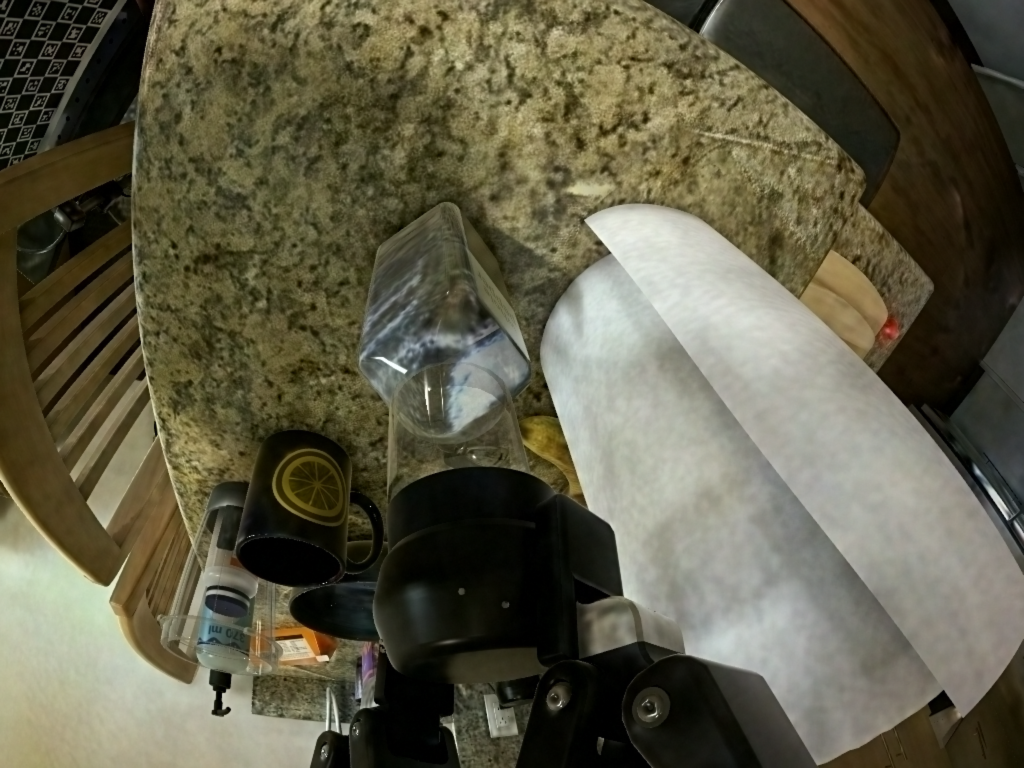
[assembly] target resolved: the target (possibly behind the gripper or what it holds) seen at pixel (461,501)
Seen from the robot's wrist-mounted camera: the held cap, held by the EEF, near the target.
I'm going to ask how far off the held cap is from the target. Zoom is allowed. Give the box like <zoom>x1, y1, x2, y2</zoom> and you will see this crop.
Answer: <zoom>180, 300, 610, 730</zoom>
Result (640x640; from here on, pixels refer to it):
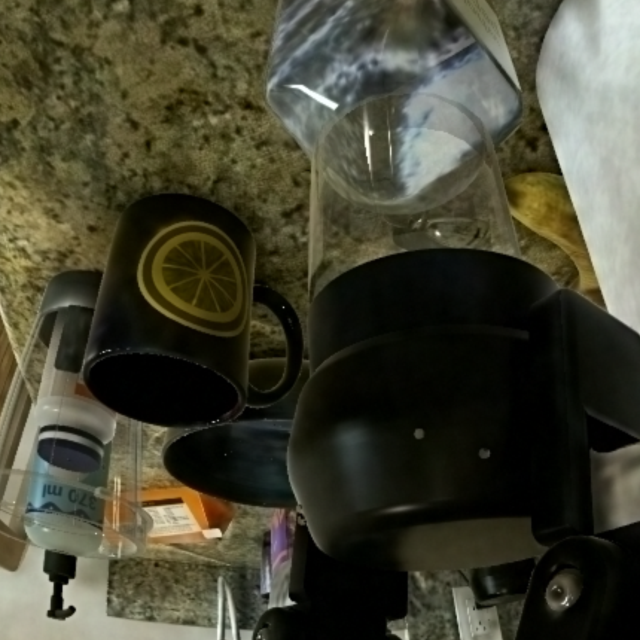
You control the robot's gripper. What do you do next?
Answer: Swing the held cap's tail end 2.4° right and 2.1° toward the camera, pivoting on its leading end. Move the held cap 3.0 mm left and 6.9 mm away from the camera. Then push it straight on.
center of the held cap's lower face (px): (436, 324)
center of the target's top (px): (418, 299)
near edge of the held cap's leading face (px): (428, 247)
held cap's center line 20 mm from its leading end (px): (446, 423)
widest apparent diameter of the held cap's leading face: 258 px
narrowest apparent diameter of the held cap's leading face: 132 px
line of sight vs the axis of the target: 55.1°
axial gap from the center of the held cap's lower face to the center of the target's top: 10.8 mm
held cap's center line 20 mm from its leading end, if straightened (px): (451, 421)
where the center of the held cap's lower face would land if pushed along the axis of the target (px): (430, 278)
